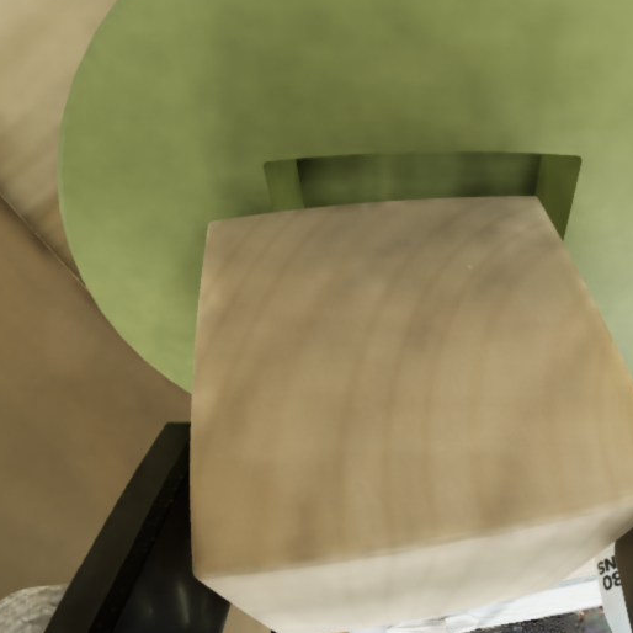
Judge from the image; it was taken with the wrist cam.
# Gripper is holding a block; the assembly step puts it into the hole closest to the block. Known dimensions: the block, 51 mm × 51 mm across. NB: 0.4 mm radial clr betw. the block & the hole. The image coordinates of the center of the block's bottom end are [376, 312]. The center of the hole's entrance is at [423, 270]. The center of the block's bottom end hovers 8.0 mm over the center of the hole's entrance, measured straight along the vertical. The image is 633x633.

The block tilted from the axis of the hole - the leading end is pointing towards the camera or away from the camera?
towards
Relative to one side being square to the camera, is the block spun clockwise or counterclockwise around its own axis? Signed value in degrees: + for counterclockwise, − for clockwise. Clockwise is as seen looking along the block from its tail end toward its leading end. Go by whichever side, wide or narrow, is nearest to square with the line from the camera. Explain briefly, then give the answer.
Across its leading end, its midline runs from [238, 329] to [507, 300]
Square to the camera, that would run from [243, 341] to [509, 288]
So it's rolled about 8° clockwise
=> -8
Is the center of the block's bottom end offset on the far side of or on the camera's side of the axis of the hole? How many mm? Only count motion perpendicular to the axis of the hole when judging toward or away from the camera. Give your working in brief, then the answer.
Leading end at [376, 312], hole at [423, 270]
Gap along the axis ≈ 8.0 mm
Pushed straight in, it lands at [377, 282]
Its miss has a component of 11.0 px away from the camera
Scale that way ≈ 3.81 px/mm
Offset = 11.0 / 3.81 = 2.9 mm
=> 2.9 mm to the far side
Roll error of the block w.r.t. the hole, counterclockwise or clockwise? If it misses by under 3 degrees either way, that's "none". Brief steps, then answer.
Across its leading end, its midline runs from [238, 329] to [507, 300]
Matched to the hole, that would run from [240, 336] to [509, 293]
So it's rolled about 4° clockwise
=> clockwise
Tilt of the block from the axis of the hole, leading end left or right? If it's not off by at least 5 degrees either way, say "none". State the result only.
left
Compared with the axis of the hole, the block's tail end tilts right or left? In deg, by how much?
9 degrees right
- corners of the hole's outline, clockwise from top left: [261, 162], [582, 156], [535, 352], [310, 360]
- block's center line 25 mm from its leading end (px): [399, 431]
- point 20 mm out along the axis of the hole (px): [428, 352]
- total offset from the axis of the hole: 9.4 mm
